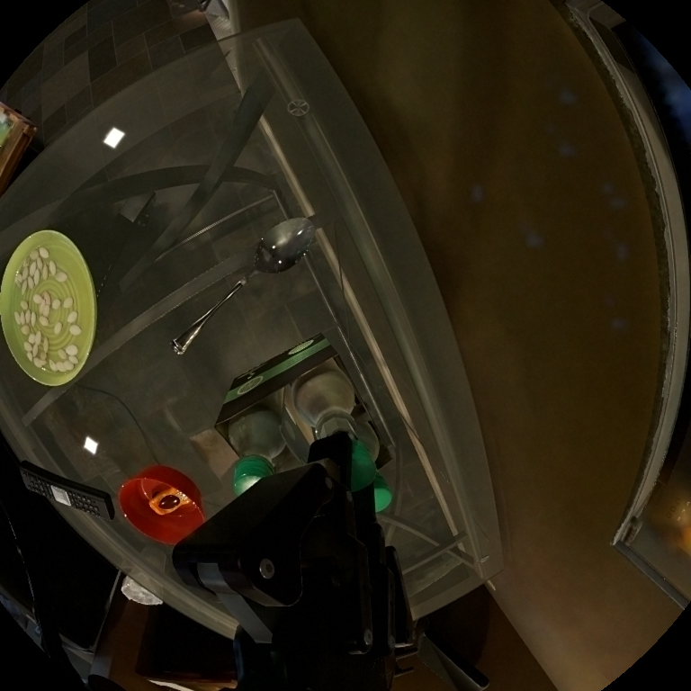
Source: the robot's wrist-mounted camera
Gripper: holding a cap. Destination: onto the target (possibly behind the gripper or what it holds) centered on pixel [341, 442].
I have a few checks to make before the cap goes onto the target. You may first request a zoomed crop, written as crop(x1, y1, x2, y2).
crop(290, 410, 390, 510)
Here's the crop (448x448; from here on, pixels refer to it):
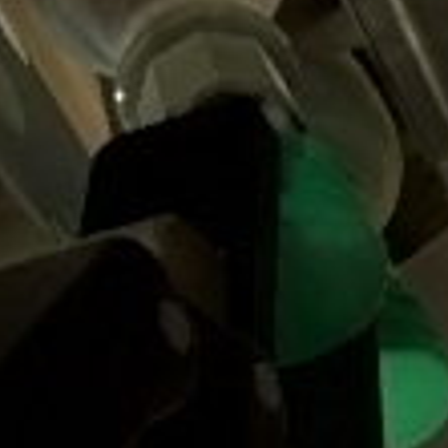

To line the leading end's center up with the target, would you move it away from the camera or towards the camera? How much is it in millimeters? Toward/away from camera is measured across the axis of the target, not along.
Towards, 4.8 mm

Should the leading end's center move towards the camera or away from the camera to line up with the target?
Towards
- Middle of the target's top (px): (230, 146)
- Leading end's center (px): (256, 210)
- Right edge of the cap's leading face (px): (351, 174)
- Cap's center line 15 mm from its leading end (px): (285, 287)
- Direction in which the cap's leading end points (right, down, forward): [-0.22, -0.30, 0.93]
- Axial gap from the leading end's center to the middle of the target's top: 8.4 mm
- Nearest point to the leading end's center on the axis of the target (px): (244, 181)
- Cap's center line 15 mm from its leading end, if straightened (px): (284, 281)
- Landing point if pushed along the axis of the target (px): (242, 174)
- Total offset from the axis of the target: 4.8 mm
